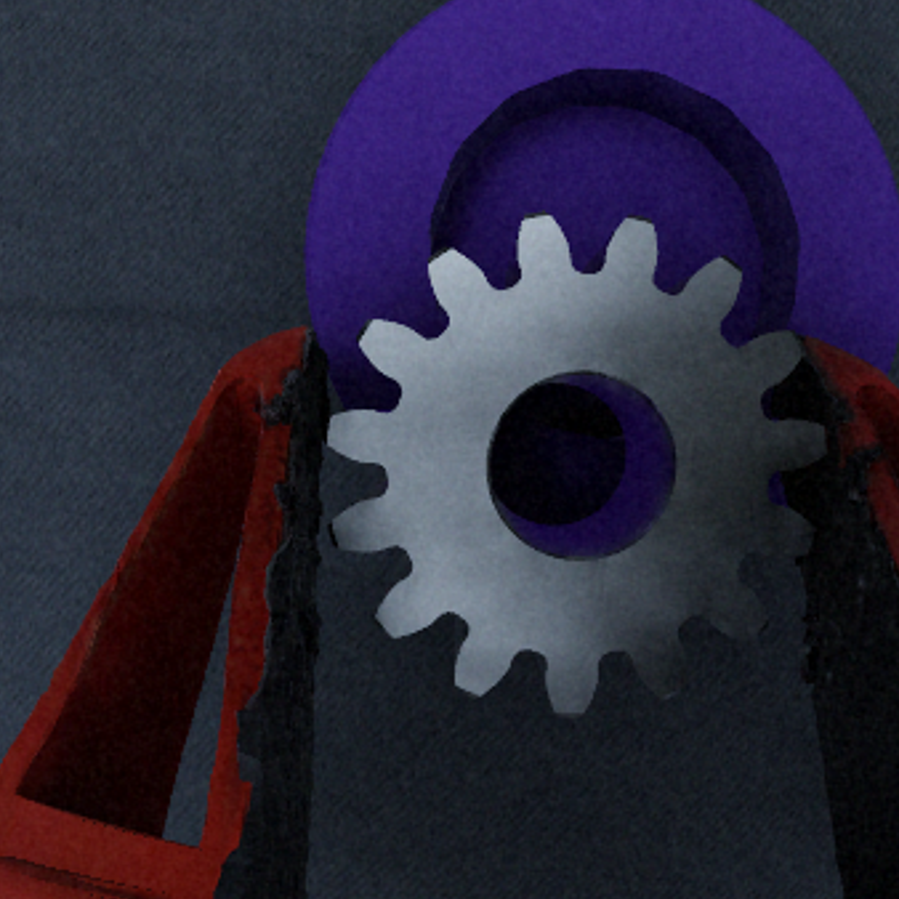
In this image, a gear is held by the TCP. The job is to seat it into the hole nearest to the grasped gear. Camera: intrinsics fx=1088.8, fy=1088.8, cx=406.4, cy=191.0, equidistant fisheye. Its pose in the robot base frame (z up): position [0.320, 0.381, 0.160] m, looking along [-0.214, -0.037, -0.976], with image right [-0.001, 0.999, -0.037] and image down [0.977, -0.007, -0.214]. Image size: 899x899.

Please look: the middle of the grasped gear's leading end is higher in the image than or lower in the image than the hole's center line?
lower
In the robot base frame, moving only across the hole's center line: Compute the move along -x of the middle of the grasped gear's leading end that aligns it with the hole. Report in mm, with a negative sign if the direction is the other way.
22.7
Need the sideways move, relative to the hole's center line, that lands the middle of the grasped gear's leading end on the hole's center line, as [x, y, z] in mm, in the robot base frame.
[-22.7, 8.3, 0.0]
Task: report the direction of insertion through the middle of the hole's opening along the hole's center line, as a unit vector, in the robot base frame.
[0.00, 0.00, -1.00]
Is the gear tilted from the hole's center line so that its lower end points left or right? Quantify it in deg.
1 degree right
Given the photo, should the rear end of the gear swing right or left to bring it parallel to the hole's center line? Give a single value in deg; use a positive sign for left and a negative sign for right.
-1
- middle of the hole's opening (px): (619, 248)
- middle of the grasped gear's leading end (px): (554, 454)
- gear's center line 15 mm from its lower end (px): (569, 460)
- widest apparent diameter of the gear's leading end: 401 px
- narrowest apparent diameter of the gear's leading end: 392 px
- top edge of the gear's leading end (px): (551, 252)
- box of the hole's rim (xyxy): [430, 67, 797, 437]
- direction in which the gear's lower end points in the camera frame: [0.05, 0.20, 0.98]
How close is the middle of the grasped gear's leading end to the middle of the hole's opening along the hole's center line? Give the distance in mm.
Hard to tell when looking along the axis: roughly 0 to 12 mm. A look from the side would settle it.
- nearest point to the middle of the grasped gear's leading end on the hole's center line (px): (628, 238)
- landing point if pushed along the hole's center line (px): (549, 452)
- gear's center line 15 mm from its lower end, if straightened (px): (570, 458)
